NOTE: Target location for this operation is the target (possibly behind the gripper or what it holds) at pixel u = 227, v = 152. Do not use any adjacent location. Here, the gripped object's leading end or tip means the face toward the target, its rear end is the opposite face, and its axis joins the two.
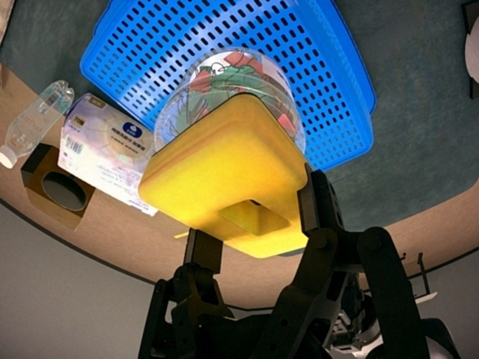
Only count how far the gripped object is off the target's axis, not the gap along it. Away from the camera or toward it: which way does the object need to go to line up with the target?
toward
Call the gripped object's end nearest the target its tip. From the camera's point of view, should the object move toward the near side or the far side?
Toward the near side.
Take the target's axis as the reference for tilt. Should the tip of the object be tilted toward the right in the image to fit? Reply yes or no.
yes
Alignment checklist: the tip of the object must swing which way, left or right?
right
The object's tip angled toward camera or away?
toward
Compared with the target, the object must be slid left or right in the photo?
Left
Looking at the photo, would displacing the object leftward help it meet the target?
Yes
